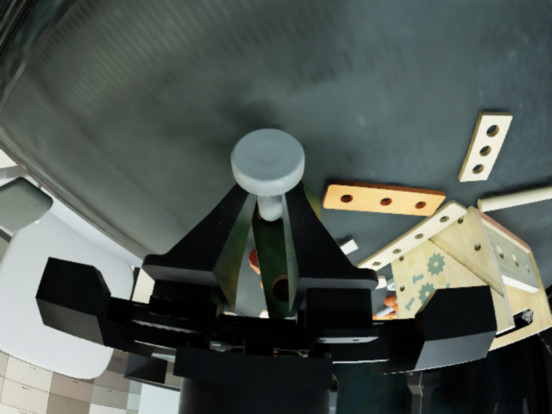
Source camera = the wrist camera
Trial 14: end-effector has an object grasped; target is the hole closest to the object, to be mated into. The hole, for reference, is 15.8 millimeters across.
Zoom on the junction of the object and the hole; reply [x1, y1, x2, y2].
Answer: [240, 140, 340, 240]
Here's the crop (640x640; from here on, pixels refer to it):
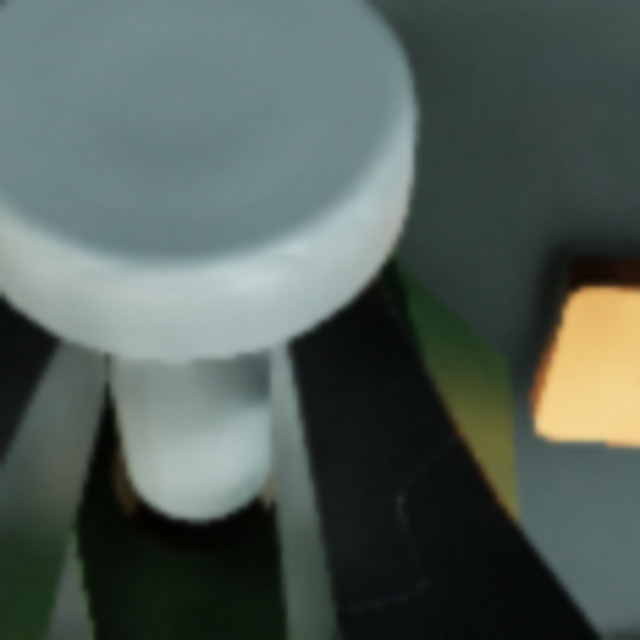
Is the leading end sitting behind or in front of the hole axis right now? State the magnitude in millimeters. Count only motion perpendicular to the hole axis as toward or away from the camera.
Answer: behind, 0.2 mm
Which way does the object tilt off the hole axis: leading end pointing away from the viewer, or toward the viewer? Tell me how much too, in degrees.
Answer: toward, 7°
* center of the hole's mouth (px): (196, 468)
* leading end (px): (199, 456)
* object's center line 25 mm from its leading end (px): (190, 312)
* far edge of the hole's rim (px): (191, 391)
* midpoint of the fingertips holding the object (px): (214, 207)
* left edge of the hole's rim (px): (113, 473)
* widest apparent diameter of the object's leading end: 147 px
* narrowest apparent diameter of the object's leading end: 129 px
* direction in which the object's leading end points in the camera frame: [0.01, 0.48, 0.88]
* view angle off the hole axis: 21°
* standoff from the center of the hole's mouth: 2.6 mm
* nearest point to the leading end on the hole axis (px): (195, 458)
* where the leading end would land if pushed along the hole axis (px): (199, 465)
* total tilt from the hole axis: 7°
